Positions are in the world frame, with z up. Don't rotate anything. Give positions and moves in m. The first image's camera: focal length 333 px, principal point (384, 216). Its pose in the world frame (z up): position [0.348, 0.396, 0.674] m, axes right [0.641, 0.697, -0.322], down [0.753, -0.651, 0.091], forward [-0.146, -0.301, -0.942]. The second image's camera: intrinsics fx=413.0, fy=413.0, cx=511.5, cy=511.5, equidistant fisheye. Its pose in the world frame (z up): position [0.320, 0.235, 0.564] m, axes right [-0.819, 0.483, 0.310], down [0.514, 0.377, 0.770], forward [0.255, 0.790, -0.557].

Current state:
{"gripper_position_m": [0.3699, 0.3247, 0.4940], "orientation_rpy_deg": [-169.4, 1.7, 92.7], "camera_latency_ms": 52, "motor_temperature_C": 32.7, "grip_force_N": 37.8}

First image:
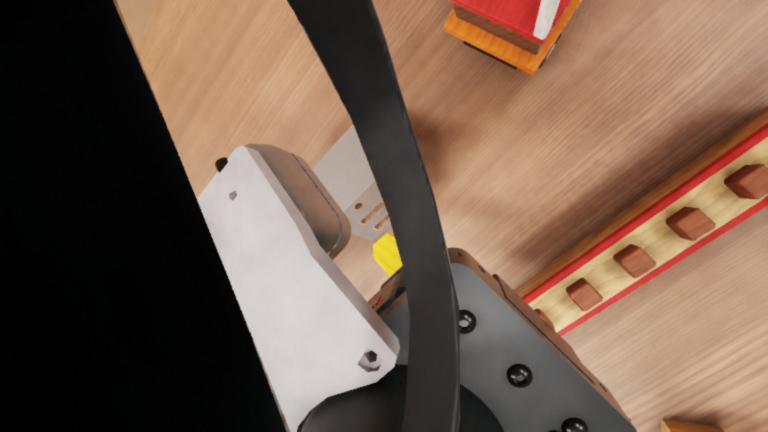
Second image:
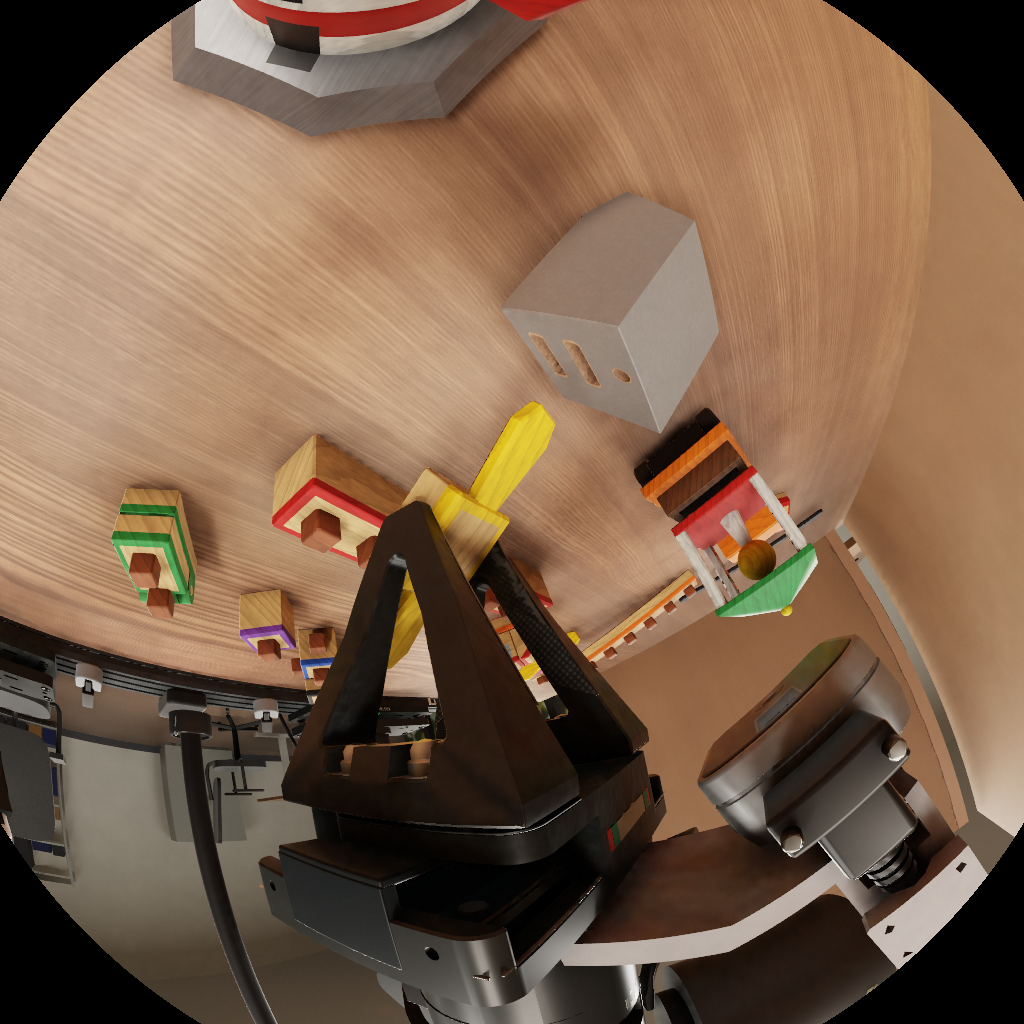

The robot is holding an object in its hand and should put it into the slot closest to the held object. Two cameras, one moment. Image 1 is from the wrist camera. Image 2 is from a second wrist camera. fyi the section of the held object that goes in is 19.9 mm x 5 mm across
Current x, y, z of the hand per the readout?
[0.3699, 0.3247, 0.4940]
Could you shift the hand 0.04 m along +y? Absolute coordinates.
[0.3699, 0.3647, 0.4940]
